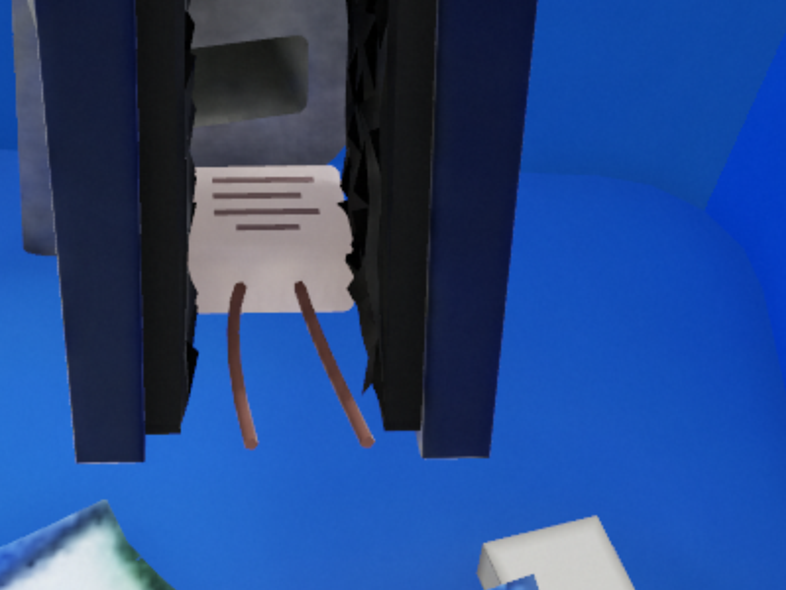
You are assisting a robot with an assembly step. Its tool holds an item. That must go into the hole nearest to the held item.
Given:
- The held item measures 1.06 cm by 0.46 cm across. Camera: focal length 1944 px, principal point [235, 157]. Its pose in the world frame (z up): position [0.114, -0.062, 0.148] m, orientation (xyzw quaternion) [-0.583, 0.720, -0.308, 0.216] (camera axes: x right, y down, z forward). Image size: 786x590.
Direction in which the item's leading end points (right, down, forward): [-0.02, -0.35, 0.93]
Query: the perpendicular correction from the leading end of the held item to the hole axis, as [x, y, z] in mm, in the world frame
[0.3, -0.1, 1.6]
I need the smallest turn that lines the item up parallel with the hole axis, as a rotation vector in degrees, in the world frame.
[2, -14, 11]
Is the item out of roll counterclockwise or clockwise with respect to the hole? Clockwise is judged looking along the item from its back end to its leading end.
Clockwise
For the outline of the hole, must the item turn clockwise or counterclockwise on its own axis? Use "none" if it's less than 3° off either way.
none
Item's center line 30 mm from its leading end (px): [281, 400]
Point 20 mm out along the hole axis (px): [293, 243]
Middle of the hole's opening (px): [223, 84]
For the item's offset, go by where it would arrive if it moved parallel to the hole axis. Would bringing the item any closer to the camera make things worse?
No
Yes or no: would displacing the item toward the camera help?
Yes
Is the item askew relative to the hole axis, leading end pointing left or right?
Right
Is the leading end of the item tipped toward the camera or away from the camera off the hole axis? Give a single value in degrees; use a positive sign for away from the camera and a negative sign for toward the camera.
17
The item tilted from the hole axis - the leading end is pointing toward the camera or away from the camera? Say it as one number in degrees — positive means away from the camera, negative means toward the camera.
17
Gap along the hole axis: 11.9 mm
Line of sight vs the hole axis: 34°
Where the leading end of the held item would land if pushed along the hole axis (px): [222, 103]
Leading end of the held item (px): [261, 194]
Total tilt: 18°
